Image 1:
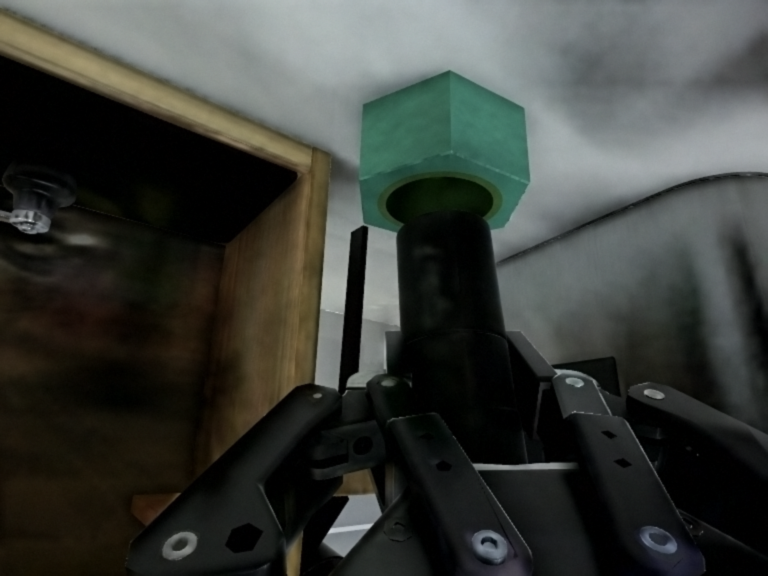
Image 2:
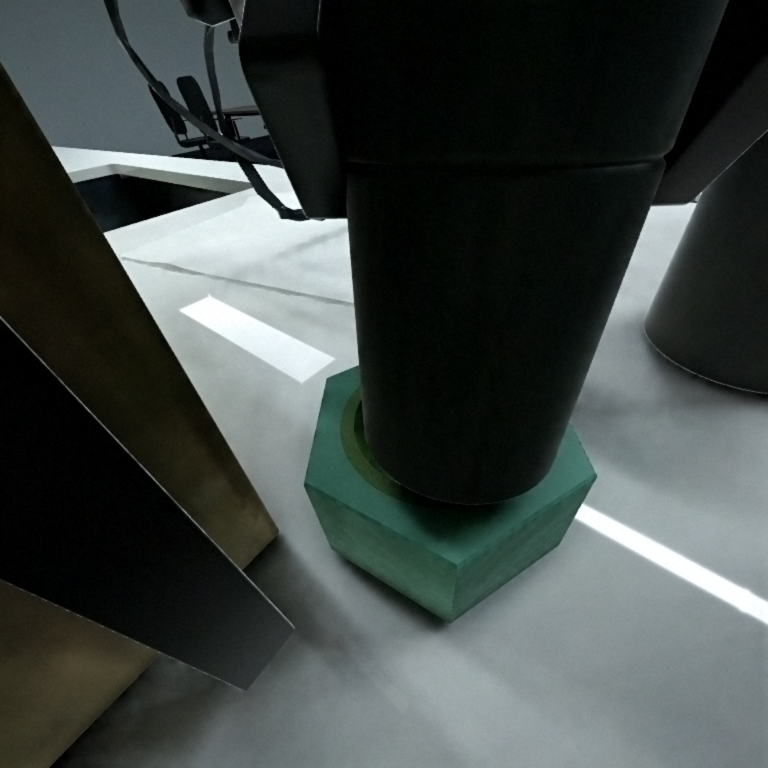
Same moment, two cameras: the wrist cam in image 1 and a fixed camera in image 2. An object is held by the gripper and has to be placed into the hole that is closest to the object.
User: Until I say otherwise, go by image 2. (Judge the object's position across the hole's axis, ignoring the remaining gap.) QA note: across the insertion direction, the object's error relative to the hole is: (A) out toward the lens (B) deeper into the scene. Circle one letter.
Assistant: A

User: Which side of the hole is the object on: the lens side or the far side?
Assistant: the lens side

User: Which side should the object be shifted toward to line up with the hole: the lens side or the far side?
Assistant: the far side

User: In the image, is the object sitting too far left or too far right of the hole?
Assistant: Right

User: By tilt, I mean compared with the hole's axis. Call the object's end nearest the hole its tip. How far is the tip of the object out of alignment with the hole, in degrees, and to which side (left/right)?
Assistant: 3 degrees, left

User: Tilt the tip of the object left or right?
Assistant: Right

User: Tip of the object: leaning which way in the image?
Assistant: Left

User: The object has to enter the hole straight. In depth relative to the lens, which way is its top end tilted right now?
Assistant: Away from the lens
